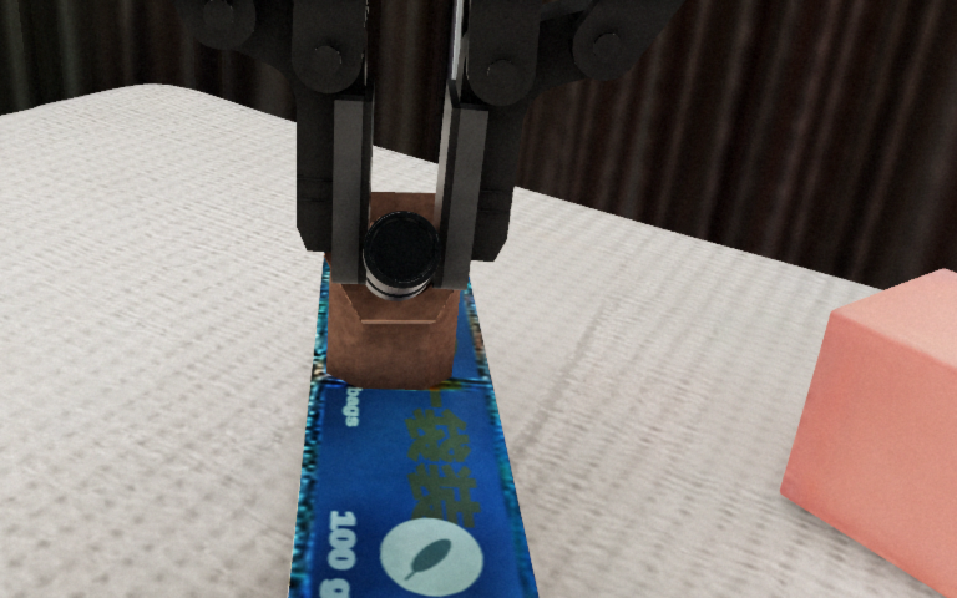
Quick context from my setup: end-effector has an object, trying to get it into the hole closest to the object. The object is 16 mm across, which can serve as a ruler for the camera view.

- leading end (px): (396, 265)
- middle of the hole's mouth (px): (398, 256)
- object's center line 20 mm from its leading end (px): (398, 259)
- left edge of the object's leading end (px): (360, 265)
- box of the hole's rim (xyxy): [355, 213, 442, 299]
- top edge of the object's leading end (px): (396, 229)
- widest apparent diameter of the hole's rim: 87 px
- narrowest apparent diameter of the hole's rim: 86 px
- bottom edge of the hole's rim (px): (398, 299)
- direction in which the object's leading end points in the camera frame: [-0.11, 0.03, 0.99]

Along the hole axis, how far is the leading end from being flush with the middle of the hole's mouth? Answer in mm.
Unclear from nearly end-on: about 1 to 25 mm. A side view would settle it.
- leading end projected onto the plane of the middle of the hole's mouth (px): (395, 267)

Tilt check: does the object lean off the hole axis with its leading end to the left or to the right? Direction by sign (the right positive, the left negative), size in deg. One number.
-1

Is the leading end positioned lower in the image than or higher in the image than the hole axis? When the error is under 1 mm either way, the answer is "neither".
lower

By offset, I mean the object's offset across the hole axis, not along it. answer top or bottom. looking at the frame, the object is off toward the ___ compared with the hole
bottom
